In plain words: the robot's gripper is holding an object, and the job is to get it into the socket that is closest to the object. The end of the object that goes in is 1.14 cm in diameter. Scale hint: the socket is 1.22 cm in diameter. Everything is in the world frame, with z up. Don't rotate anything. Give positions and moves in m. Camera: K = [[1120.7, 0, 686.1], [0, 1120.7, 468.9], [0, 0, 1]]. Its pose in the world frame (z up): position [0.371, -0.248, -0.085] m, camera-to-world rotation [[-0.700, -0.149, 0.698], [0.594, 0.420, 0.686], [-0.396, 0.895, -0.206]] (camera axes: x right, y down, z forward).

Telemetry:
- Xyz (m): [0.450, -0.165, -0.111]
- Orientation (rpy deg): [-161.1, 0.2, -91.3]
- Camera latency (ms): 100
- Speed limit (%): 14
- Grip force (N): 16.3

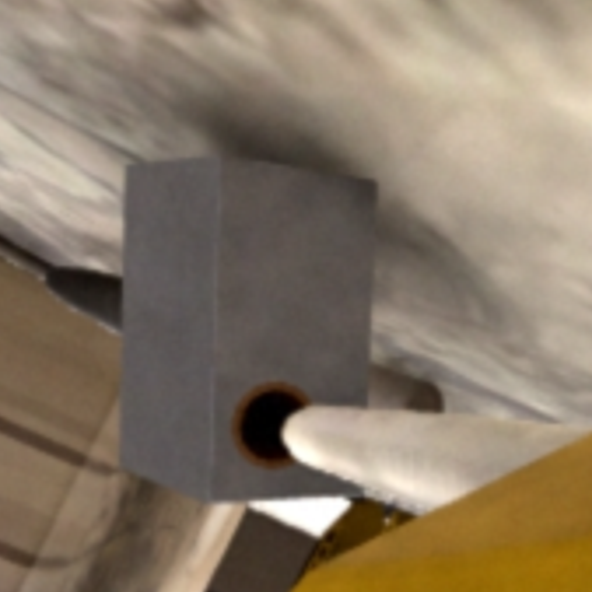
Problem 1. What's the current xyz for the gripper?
[0.450, -0.165, -0.111]

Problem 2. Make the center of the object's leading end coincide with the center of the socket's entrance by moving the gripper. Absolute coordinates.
[0.467, -0.161, -0.112]
